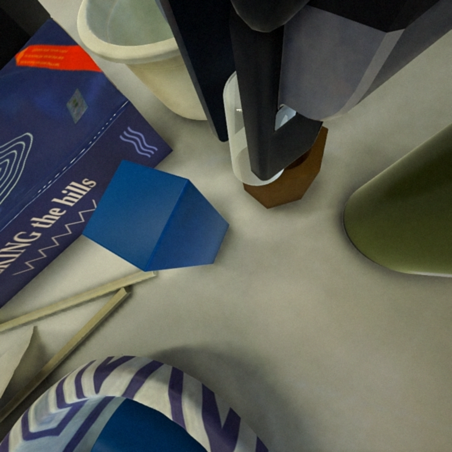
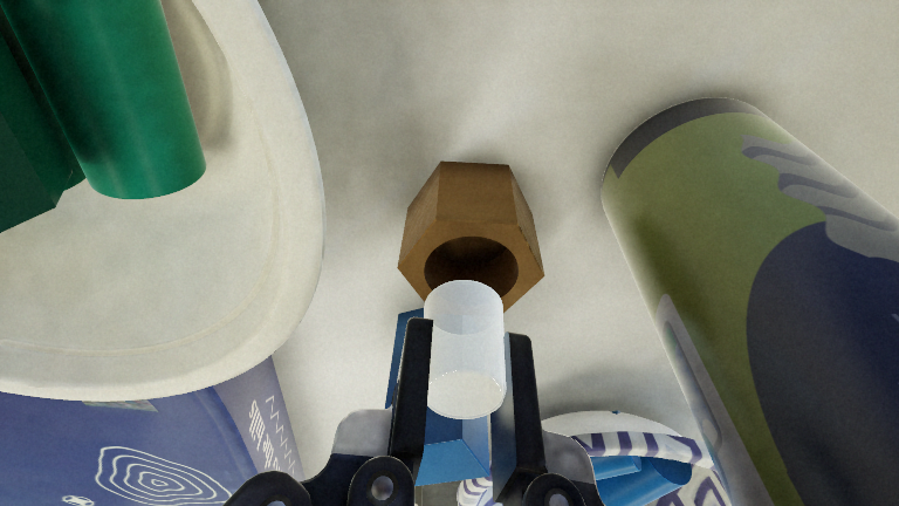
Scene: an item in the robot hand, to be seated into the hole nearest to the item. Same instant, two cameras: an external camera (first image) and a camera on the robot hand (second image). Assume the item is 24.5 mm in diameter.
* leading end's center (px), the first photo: (257, 163)
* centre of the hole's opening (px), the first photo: (281, 145)
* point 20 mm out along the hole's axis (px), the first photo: (288, 102)
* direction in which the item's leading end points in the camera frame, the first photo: [0.18, 0.27, 0.95]
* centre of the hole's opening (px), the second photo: (471, 273)
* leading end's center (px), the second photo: (463, 309)
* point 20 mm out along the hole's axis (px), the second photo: (471, 326)
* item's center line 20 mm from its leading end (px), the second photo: (463, 360)
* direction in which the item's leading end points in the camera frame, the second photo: [0.02, -0.60, 0.80]
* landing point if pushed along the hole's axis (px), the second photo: (463, 306)
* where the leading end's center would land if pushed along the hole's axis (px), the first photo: (258, 164)

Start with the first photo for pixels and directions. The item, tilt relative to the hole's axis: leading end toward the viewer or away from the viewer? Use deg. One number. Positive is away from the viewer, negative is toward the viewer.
-3

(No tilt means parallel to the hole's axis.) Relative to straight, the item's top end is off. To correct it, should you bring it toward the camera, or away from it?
toward

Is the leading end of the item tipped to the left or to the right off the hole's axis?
left

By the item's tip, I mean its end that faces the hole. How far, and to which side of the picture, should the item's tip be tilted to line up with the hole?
3° to the right

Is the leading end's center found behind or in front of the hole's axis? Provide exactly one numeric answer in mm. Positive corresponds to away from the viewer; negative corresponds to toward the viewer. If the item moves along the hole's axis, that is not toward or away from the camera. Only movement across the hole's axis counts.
-10.3

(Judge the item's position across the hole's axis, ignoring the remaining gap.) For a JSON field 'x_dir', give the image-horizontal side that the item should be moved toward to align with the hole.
right

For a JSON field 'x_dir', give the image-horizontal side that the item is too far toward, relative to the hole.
left
